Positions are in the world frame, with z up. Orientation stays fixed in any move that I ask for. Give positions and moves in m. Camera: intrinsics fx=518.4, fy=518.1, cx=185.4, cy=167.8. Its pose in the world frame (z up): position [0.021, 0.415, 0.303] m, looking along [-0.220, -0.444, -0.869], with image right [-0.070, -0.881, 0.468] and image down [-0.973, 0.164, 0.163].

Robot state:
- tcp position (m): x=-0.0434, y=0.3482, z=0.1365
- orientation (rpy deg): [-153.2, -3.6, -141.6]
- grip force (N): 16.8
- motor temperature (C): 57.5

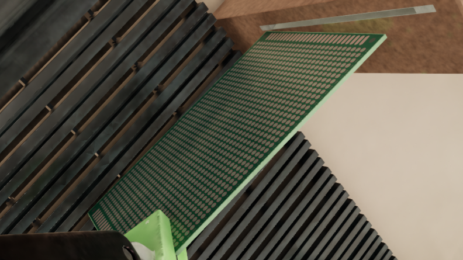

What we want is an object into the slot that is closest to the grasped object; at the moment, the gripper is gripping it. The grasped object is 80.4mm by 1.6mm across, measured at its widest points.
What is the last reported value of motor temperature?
57.5 C
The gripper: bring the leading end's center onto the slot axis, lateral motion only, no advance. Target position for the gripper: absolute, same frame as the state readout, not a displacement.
x=-0.0440, y=0.3477, z=0.1367
